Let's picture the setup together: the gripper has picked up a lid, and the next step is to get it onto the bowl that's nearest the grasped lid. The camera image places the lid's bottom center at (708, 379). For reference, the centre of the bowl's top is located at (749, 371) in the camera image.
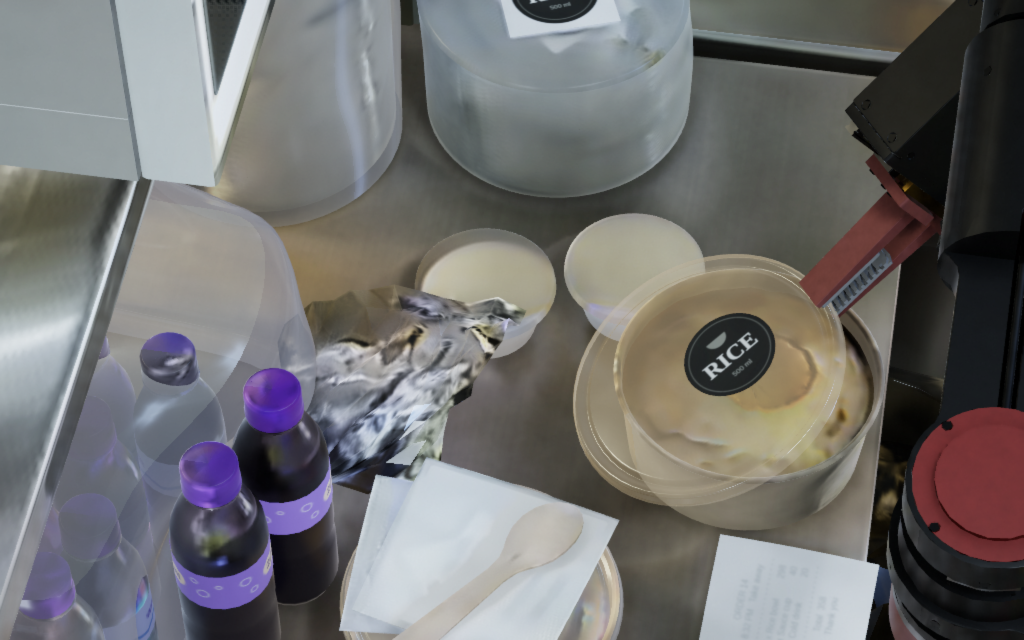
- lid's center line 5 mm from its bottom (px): (704, 374)
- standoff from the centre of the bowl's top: 41 mm
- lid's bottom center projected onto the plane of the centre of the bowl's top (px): (704, 426)
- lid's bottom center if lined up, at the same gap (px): (752, 323)

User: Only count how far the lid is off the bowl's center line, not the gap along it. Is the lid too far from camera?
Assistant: No

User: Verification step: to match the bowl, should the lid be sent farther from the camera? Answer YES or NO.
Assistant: YES

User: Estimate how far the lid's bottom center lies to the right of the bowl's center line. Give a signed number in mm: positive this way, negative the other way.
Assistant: -21

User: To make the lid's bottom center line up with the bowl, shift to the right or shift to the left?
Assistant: right

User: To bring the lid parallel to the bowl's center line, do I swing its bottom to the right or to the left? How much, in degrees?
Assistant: left, 22°

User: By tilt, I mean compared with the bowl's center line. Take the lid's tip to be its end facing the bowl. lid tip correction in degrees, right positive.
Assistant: -22

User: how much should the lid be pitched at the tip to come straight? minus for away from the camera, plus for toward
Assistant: +6°
